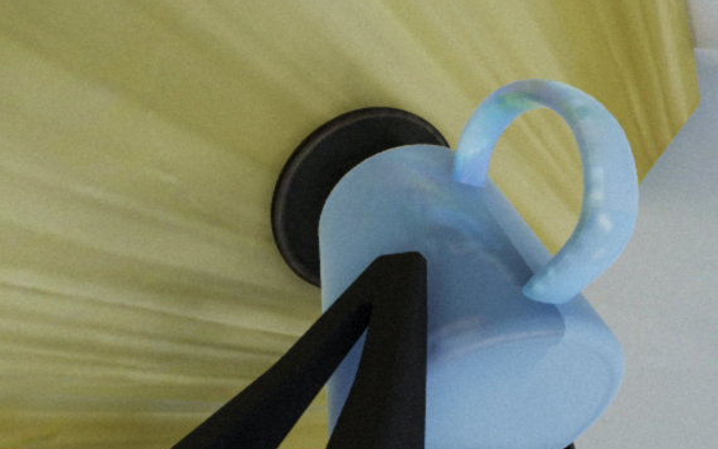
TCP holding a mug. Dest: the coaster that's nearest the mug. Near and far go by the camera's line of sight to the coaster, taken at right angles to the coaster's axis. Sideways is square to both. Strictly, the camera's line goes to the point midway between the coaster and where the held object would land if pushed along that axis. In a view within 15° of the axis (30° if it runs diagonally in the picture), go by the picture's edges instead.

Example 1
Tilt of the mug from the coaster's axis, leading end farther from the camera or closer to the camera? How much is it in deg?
farther, 8.4°

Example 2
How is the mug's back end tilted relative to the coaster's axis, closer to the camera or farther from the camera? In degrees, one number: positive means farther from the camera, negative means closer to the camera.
-8.4

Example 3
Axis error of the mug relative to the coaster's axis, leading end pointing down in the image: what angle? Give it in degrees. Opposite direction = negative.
-16.5

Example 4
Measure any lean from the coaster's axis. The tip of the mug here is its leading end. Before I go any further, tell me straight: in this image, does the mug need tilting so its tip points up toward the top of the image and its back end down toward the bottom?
No

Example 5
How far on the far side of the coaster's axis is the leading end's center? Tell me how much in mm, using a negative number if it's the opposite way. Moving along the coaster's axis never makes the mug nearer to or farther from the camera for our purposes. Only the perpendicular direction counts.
-13.7

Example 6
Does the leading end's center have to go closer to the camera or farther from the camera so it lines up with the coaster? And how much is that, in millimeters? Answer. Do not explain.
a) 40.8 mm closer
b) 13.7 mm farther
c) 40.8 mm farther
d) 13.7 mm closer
b
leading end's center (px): (414, 229)
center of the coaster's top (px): (379, 210)
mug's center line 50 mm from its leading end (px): (445, 312)
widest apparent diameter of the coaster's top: 203 px
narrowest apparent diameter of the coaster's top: 167 px
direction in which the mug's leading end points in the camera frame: [-0.28, -0.58, 0.77]
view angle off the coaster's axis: 37.3°
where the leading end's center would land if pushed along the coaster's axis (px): (370, 189)
